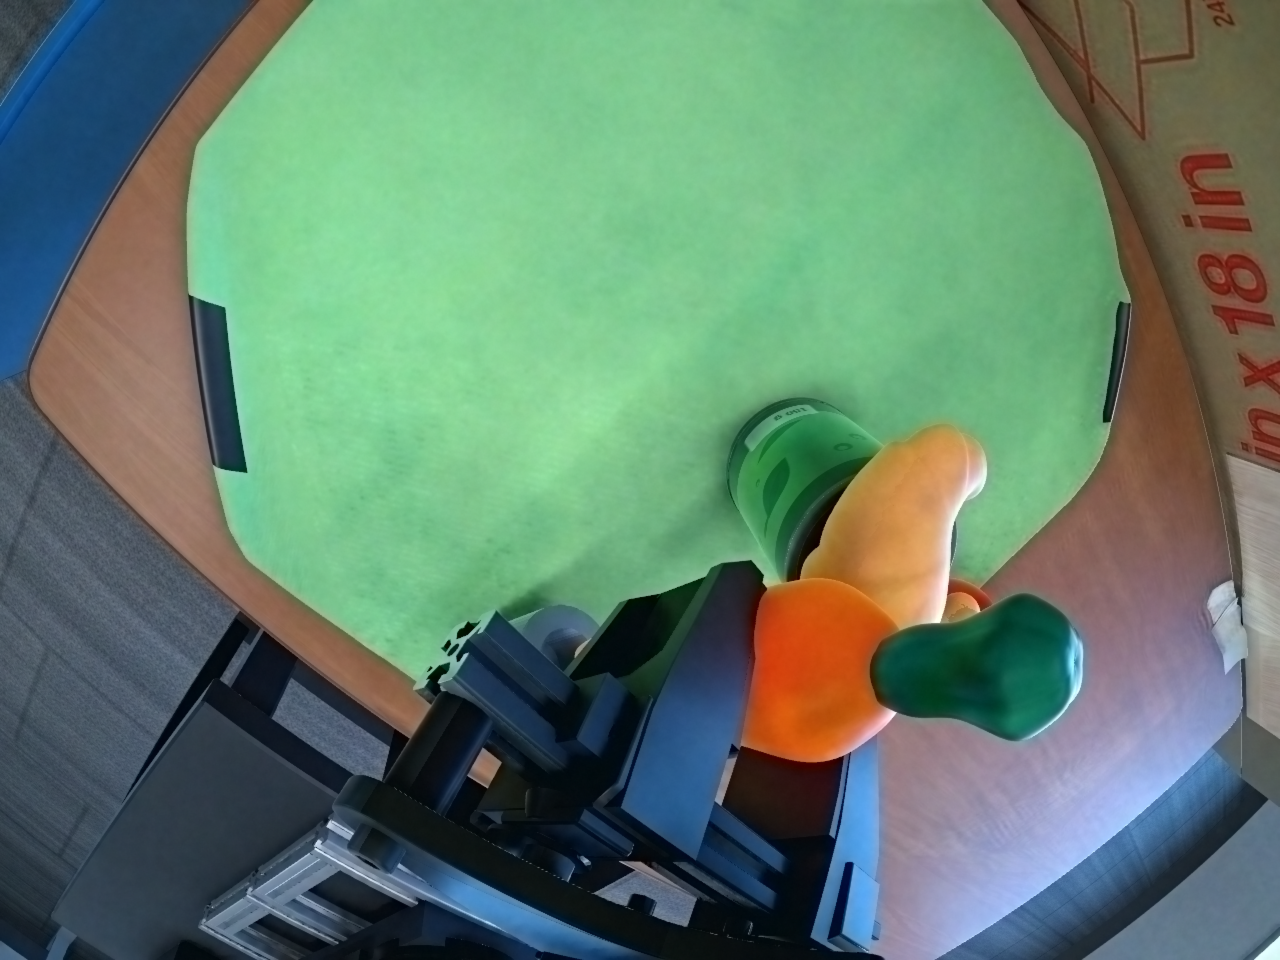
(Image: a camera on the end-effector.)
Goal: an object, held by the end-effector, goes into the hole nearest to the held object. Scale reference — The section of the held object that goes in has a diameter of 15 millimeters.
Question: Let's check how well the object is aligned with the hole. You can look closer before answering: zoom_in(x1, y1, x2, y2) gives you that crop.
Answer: zoom_in(480, 590, 610, 720)
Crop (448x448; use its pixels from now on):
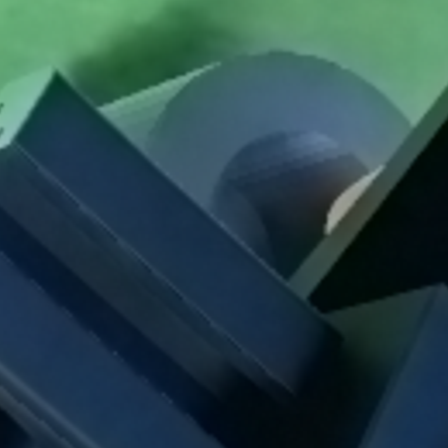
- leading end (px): (355, 229)
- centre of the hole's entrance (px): (305, 240)
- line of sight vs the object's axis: 28 deg
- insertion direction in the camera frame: [-0.64, 0.35, 0.68]
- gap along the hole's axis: 11 mm
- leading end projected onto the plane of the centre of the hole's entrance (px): (271, 250)
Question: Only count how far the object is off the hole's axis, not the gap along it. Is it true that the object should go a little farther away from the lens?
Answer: Yes
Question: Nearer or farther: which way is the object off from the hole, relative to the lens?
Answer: Nearer
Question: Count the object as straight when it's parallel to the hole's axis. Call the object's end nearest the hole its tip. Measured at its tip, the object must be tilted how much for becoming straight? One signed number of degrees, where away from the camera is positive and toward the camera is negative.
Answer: -10°
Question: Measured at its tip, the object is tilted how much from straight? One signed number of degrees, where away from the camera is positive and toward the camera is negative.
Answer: +10°
